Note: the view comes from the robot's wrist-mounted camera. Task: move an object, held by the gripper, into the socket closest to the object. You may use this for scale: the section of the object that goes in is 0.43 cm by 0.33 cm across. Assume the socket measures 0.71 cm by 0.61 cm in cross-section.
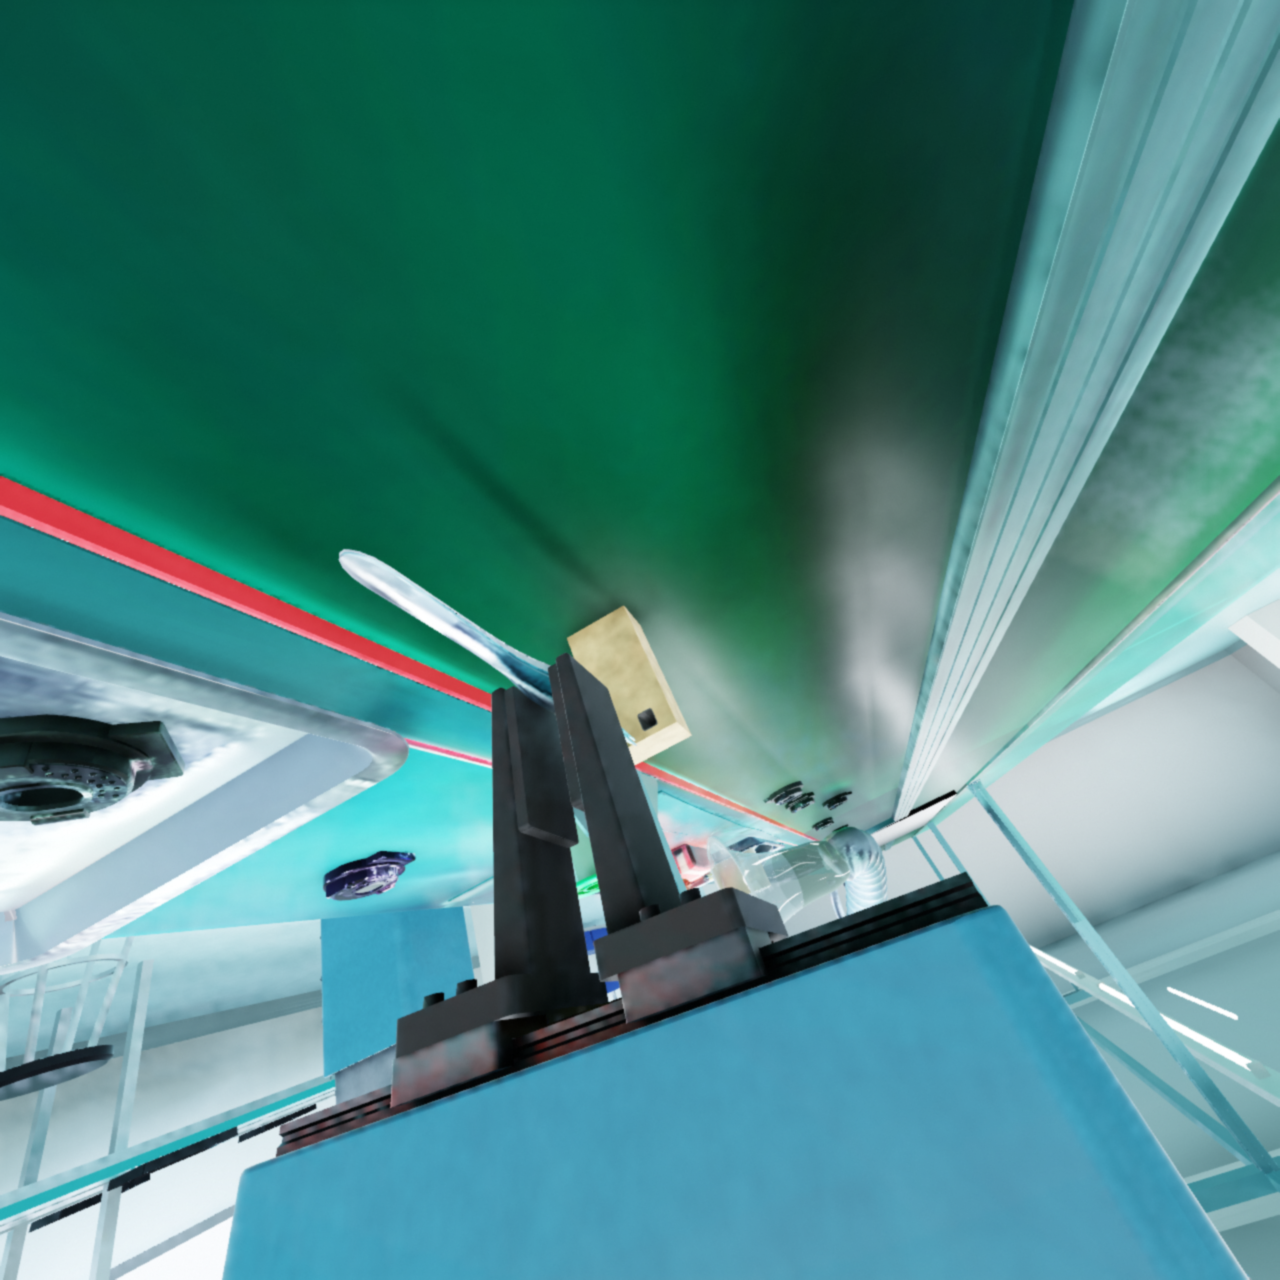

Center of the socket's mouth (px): (647, 719)
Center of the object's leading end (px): (635, 742)
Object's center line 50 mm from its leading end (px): (566, 697)
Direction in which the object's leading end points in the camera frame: [0.42, 0.44, 0.80]
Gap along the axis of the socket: 2 mm
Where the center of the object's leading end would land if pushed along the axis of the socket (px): (636, 743)

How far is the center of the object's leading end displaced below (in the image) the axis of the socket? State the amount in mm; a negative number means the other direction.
+9

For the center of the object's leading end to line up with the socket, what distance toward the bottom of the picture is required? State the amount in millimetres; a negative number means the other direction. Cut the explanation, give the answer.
-9

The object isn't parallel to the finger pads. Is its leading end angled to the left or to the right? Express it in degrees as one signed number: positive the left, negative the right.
-1

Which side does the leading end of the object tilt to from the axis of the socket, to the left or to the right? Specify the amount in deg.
Right, 4°

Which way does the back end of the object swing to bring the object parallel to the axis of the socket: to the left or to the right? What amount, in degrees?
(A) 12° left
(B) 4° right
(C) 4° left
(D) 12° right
B

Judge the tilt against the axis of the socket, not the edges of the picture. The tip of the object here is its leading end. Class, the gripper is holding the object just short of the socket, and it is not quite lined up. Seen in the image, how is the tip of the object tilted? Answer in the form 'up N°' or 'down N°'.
down 3°

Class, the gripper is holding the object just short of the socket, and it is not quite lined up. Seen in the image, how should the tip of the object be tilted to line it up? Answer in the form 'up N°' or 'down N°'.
up 3°
